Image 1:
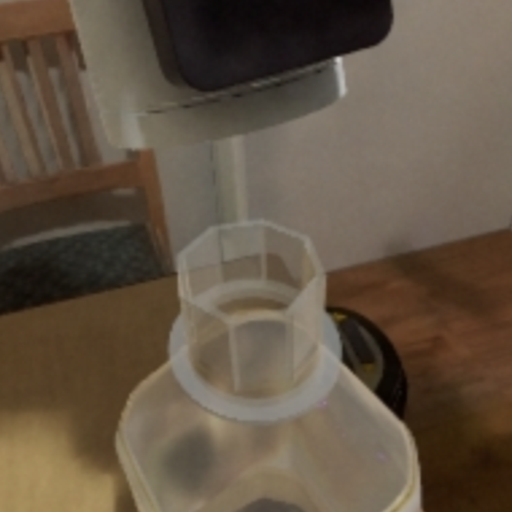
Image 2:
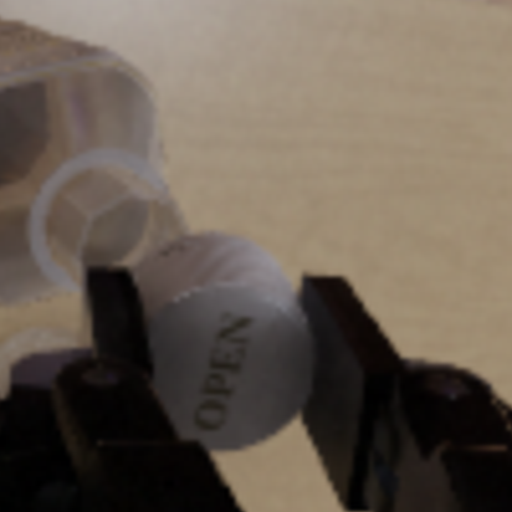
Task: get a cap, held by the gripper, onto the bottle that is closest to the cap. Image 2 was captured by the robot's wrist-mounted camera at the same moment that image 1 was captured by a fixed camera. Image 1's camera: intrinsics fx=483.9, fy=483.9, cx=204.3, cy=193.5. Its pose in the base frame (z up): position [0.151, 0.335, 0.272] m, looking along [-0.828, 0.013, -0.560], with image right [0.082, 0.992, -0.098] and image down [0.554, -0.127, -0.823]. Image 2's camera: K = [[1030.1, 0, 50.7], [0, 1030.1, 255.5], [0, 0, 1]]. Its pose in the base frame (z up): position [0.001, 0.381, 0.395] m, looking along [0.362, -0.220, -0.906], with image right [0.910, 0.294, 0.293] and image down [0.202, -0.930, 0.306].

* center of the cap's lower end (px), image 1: (224, 113)
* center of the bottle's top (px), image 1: (248, 265)
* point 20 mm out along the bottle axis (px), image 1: (241, 164)
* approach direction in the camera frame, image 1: [0.10, 0.82, 0.56]
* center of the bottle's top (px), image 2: (135, 251)
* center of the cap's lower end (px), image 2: (204, 316)
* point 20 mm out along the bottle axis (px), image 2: (175, 284)
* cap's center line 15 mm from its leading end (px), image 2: (217, 354)
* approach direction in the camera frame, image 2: [-0.29, -0.31, 0.91]
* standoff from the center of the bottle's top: 29 mm
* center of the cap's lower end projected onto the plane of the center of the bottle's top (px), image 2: (141, 263)
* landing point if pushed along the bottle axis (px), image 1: (237, 275)
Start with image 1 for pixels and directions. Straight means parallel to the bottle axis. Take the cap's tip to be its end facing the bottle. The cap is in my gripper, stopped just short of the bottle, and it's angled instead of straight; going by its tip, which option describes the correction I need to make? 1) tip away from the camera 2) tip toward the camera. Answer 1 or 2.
1
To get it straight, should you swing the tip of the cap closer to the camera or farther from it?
farther
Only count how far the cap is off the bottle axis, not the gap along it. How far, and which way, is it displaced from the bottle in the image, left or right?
2 mm left
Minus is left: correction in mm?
2 mm
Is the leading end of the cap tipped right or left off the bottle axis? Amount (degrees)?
right, 8°
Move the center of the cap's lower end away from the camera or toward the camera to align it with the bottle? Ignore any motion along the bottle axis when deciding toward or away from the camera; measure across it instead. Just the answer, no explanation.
away
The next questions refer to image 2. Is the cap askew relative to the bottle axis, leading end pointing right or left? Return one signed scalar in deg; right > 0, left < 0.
17
